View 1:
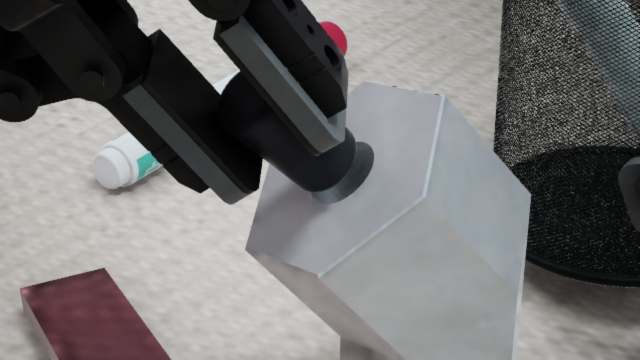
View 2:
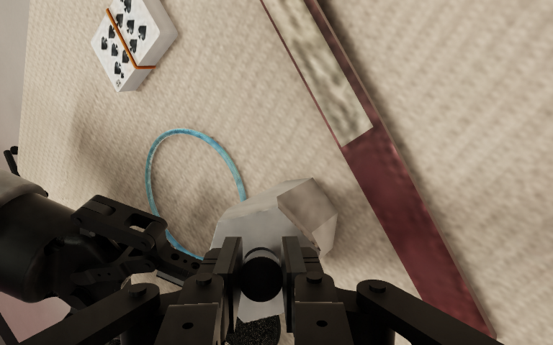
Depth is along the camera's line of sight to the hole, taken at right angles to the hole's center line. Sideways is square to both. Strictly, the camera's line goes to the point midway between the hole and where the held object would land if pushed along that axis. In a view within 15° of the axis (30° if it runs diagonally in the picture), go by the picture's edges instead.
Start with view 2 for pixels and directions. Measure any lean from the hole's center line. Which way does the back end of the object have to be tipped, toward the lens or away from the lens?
Away from the lens
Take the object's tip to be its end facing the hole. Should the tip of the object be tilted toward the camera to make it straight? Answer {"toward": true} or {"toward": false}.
{"toward": true}
